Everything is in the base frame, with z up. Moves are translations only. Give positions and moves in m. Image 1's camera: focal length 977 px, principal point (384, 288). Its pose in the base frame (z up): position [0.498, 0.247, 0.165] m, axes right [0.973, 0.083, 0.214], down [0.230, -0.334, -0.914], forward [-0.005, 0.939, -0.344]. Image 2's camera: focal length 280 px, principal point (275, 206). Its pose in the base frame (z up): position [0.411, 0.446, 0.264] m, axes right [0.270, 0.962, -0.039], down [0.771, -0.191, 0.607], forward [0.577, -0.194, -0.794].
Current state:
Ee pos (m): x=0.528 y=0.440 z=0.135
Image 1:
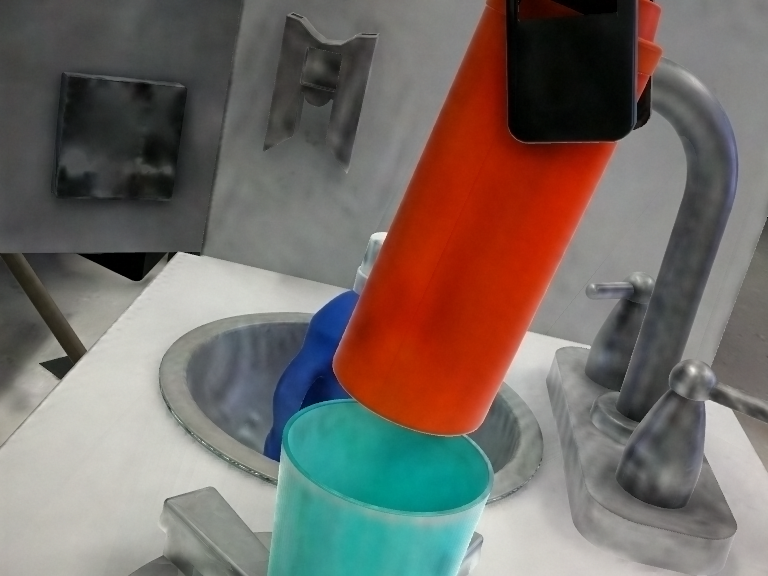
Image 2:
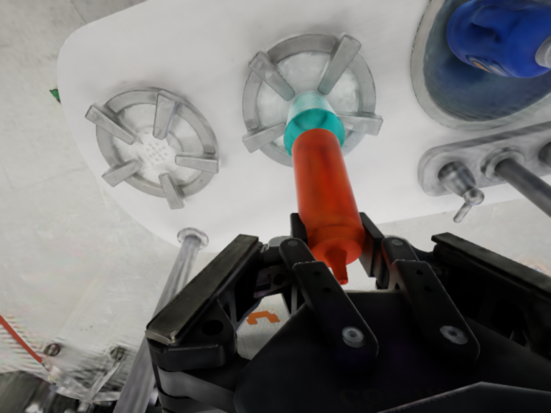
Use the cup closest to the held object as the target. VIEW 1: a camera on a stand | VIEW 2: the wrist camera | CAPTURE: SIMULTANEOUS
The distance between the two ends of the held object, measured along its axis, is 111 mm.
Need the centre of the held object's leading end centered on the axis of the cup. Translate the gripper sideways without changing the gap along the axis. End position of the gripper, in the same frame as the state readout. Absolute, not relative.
x=0.527 y=0.440 z=0.135
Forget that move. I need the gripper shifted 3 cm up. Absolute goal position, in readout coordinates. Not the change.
x=0.528 y=0.440 z=0.165
